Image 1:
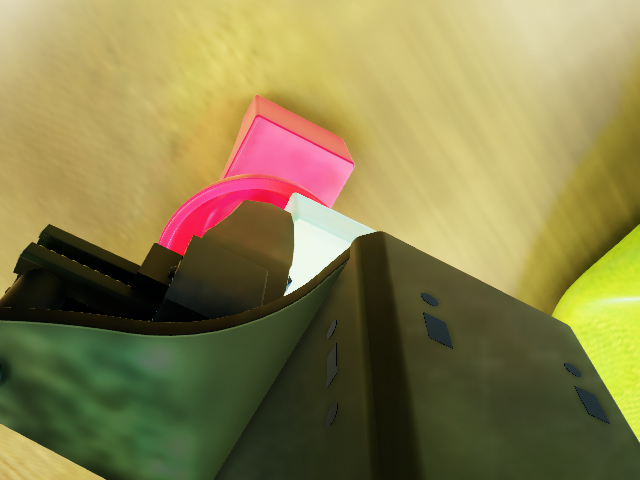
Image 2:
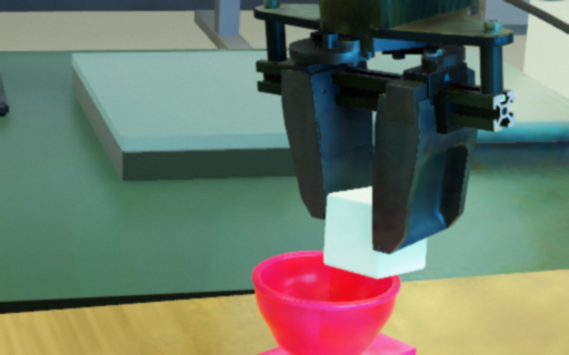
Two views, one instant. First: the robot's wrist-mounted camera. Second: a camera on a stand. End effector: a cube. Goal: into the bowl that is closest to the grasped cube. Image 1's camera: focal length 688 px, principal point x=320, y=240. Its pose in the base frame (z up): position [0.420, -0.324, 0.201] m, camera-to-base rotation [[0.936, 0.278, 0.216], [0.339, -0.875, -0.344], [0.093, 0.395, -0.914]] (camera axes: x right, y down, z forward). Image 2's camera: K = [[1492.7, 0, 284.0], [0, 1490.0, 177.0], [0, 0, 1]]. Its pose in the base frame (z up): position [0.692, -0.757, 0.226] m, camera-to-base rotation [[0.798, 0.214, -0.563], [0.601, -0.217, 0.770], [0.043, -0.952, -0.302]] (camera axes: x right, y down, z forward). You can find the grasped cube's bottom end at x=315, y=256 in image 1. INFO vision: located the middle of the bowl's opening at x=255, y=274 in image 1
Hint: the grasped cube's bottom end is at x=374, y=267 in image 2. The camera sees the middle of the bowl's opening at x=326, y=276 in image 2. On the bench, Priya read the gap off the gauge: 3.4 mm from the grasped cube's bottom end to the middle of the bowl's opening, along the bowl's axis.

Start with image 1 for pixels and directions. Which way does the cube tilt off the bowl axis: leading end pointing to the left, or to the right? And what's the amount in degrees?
1° right
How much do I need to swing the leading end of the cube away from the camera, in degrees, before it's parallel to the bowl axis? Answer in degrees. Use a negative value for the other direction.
-7
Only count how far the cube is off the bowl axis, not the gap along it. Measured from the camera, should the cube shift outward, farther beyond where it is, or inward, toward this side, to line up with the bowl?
Outward
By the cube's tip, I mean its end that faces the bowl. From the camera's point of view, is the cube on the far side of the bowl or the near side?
The near side
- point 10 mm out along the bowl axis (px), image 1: x=255, y=293
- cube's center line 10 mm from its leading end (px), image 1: x=317, y=270
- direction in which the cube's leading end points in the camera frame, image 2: [-0.05, 0.98, 0.18]
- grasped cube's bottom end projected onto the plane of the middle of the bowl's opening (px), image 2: x=373, y=276
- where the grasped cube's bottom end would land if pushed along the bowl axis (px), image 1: x=314, y=250
